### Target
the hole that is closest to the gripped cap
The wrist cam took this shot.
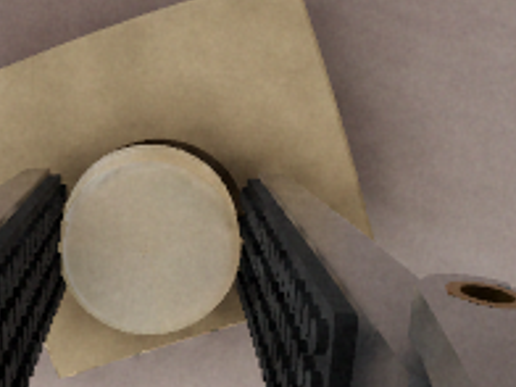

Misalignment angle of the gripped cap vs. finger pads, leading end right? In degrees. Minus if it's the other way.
0
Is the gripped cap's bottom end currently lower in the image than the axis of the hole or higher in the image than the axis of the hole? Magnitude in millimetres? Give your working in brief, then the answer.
Leading end at [150, 227], hole at [159, 224]
Gap along the axis ≈ 1.3 mm
Pushed straight in, it lands at [150, 226]
Its miss has a component of 1.4 px down in the image
Scale that way ≈ 5.44 px/mm
Offset = 1.4 / 5.44 = 0.3 mm
Answer: lower, 0.3 mm
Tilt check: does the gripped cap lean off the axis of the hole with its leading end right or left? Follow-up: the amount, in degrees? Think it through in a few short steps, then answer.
Leading end at [150, 227]
10 mm back along its center line: [149, 241]
If it were straight, that would be at [145, 239]
The difference has a component of 3.8 px right
At about 6.09 px/mm, that's 3.8 / 6.09 = 0.6 mm
Its tail end leans asin(0.6 / 10) = 3° that way, so its leading end points left
Answer: left, 3°
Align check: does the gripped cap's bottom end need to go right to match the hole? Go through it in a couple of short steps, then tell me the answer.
Leading end at [150, 227], hole at [159, 224]
Gap along the axis ≈ 1.3 mm
Pushed straight in, it lands at [150, 226]
Its miss has a component of 8.8 px left
Scale that way ≈ 5.63 px/mm
Offset = 8.8 / 5.63 = 1.6 mm
Answer: yes
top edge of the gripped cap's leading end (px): [149, 143]
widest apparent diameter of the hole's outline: 174 px
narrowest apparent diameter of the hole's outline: 167 px
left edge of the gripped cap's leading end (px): [64, 229]
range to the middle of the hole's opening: 14.3 cm
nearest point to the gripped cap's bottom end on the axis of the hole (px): [158, 226]
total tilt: 4°
